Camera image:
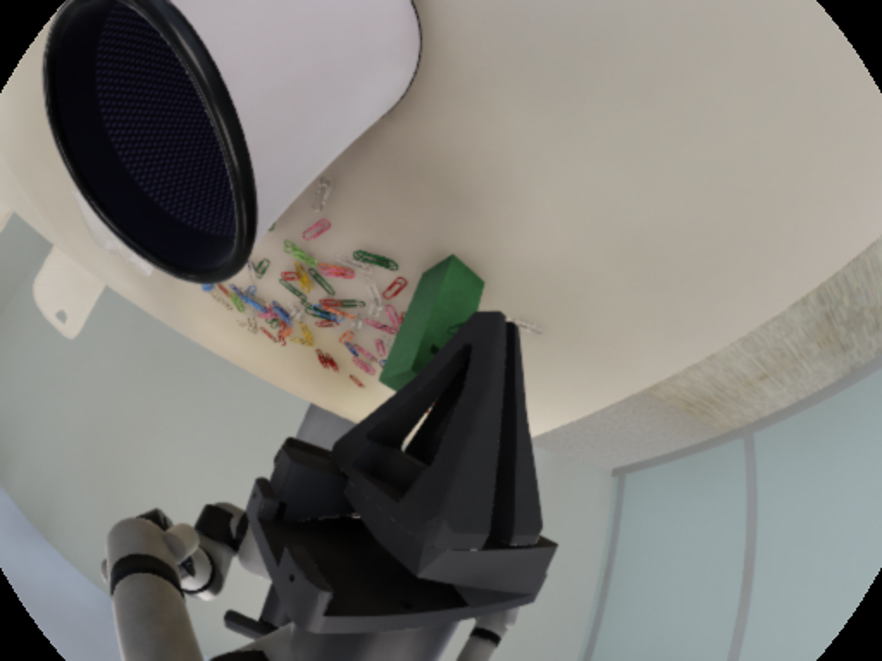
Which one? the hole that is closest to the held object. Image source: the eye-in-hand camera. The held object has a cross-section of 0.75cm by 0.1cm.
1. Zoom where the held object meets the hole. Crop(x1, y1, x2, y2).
crop(330, 230, 510, 410)
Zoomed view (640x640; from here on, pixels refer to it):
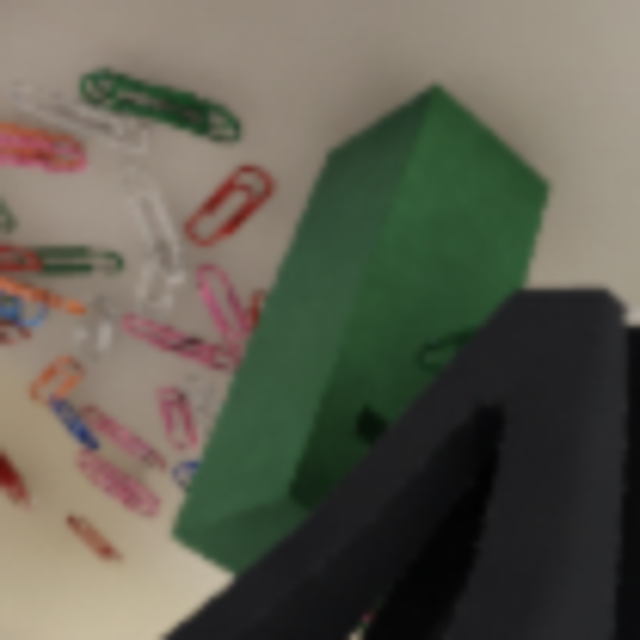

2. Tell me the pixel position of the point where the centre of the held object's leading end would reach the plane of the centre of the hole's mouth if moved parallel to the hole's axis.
[367, 390]

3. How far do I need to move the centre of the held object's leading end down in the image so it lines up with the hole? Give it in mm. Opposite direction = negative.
6.9

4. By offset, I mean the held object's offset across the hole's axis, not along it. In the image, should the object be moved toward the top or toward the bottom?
Bottom

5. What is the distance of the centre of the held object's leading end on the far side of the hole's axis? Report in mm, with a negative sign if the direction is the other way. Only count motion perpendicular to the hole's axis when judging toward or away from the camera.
-0.4

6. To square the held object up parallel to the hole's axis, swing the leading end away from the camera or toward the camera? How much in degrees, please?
Can't tell exactly from this view: probably between 26° toward and 10° away. A closer look or another angle would help.

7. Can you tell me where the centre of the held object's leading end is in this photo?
[424, 366]

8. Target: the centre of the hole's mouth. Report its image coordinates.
[389, 440]

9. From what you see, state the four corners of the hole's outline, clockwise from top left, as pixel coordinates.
[362, 403], [425, 448], [416, 477], [352, 432]

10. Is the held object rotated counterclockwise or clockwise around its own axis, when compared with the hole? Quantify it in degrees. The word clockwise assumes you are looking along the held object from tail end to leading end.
Unclear from this view: somewhere between 18° clockwise and 16° counterclockwise. I'd look again from closer, or from another side.

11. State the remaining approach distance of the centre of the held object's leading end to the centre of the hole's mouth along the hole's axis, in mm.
10.8 mm

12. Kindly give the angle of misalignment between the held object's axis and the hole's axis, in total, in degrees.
5
